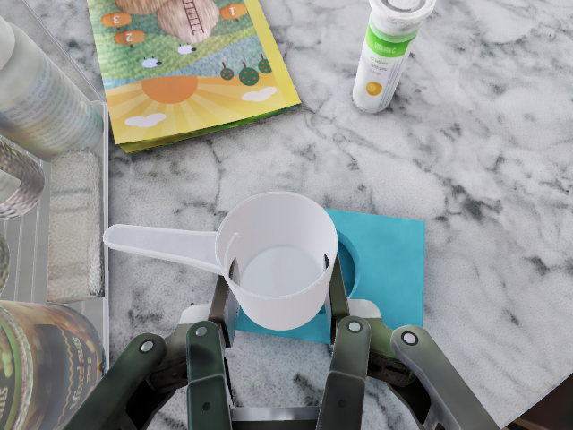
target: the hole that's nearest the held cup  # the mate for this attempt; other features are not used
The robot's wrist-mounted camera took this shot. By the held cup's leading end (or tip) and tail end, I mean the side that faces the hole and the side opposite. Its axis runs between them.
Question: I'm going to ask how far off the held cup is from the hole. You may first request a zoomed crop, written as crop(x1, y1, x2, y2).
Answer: crop(190, 150, 450, 410)
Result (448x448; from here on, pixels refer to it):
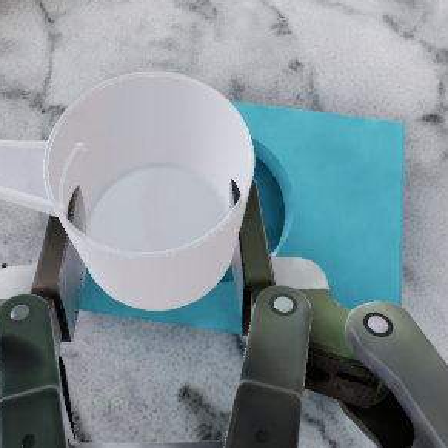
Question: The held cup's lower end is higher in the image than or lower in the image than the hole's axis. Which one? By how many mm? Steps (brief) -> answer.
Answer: Leading end at x=158, y=233, hole at x=215, y=202
Gap along the axis ≈ 16.0 mm
Pushed straight in, it lands at x=160, y=239
Its miss has a component of 36.8 px toward the bottom of the picture
Scale that way ≈ 3.2 px/mm
Offset = 36.8 / 3.2 = 11.5 mm
So: Lower, 11.5 mm
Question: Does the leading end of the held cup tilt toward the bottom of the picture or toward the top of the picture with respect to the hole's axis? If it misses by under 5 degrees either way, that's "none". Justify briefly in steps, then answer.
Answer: Leading end at x=158, y=233
30 mm back along its center line: x=152, y=189
If it were straight, that would be at x=154, y=218
The difference has a component of 29.6 px toward the top of the picture
At about 4.12 px/mm, that's 29.6 / 4.12 = 7.2 mm
Its tail end leans asin(7.2 / 30) = 14° that way, so its leading end points toward the bottom of the picture
So: Down
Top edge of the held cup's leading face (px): x=160, y=164
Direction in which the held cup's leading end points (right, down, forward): [0.04, 0.53, 0.85]
